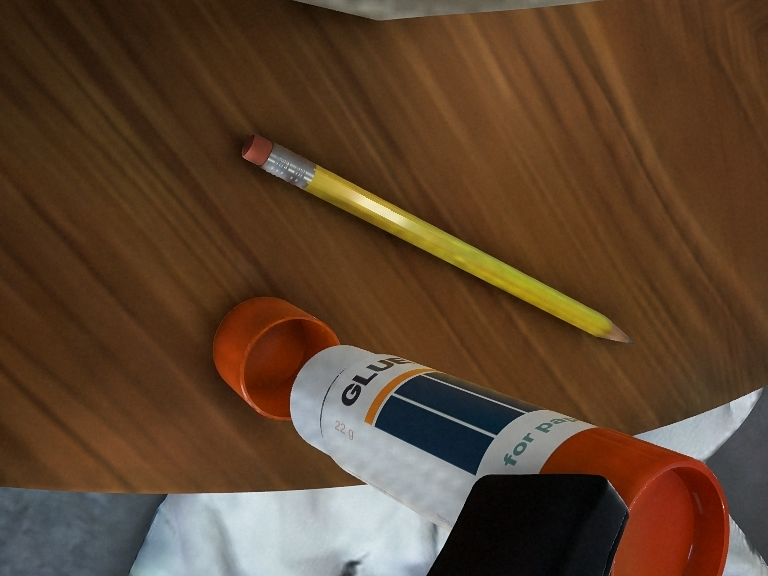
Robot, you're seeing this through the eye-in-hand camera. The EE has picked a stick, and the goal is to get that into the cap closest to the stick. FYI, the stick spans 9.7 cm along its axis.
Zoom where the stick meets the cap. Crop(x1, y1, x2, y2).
crop(130, 136, 570, 576)
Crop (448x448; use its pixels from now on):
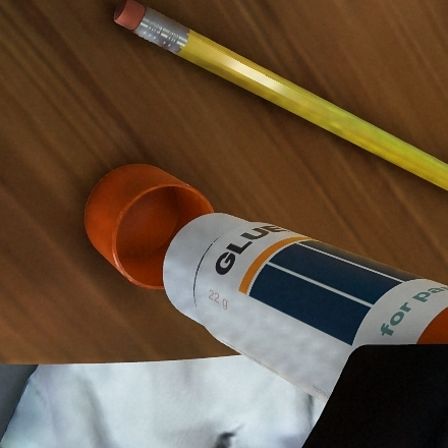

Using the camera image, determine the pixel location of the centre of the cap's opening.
[165, 236]

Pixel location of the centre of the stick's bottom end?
[206, 263]

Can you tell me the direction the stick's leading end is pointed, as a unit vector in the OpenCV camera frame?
[-0.54, -0.10, 0.84]

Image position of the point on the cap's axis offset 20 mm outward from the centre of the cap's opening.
[199, 260]

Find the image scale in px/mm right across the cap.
3.8

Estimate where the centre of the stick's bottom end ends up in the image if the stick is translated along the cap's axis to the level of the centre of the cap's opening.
[172, 239]

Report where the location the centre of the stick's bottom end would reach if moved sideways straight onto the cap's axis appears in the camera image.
[199, 260]

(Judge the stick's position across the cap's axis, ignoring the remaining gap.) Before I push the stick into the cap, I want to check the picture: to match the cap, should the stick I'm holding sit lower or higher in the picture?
higher

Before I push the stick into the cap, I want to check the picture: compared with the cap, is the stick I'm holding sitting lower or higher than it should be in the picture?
lower

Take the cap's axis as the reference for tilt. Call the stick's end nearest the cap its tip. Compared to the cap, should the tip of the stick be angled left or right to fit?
Right.

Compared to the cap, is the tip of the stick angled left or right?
Left.

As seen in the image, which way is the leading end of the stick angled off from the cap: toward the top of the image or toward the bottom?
bottom

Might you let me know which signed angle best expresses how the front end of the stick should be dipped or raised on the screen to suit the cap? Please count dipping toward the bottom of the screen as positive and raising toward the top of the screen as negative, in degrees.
-5°
